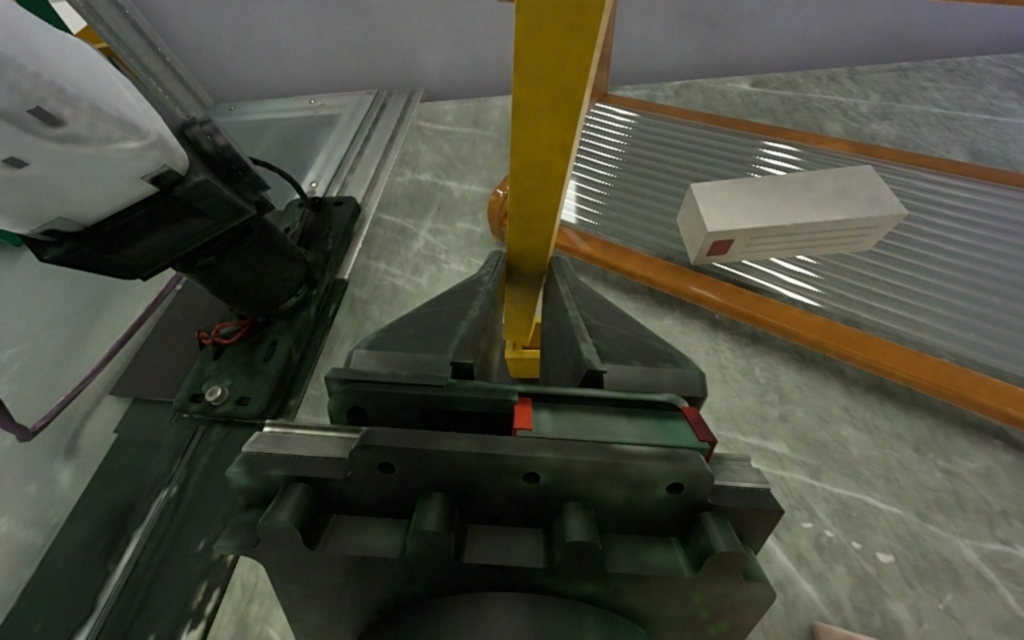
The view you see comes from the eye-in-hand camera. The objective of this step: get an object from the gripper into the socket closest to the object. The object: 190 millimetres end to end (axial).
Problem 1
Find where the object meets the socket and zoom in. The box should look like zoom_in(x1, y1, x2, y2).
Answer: zoom_in(470, 270, 570, 370)
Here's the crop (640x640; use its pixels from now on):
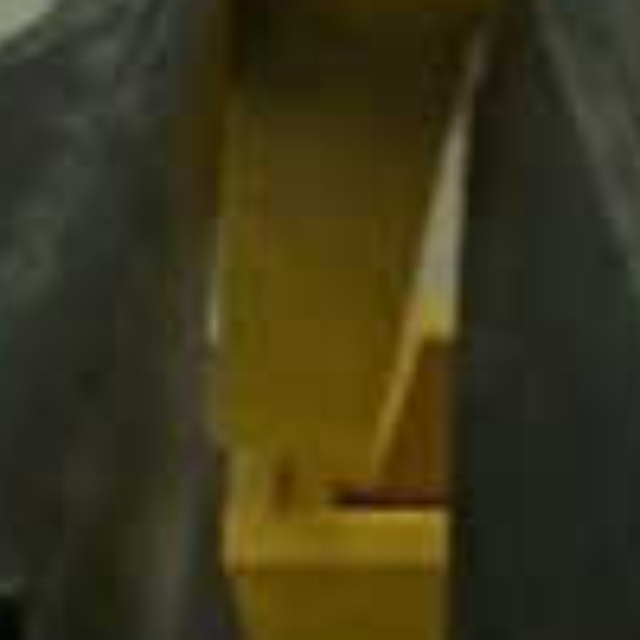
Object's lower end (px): (314, 404)
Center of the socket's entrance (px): (381, 425)
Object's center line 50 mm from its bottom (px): (355, 119)
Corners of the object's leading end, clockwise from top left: (265, 316), (408, 360), (364, 494), (218, 448)
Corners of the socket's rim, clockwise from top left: (289, 341), (480, 339), (477, 514), (278, 513)
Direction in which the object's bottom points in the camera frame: [-0.04, 0.41, 0.91]
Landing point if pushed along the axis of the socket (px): (318, 423)
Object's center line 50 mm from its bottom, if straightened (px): (234, 53)
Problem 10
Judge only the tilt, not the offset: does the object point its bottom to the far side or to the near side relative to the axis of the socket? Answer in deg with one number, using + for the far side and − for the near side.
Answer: 8
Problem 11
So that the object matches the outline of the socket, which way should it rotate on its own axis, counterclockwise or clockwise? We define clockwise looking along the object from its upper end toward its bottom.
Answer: Counterclockwise
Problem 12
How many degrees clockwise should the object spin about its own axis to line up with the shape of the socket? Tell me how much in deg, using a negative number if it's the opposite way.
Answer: -15
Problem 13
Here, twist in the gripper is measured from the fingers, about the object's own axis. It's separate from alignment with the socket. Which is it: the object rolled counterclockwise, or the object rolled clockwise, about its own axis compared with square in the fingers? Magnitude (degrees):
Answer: Clockwise, 14°
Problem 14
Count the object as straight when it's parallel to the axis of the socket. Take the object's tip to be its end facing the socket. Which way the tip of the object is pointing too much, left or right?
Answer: It points too much to the left.
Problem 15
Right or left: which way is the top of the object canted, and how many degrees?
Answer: Right, 8 degrees
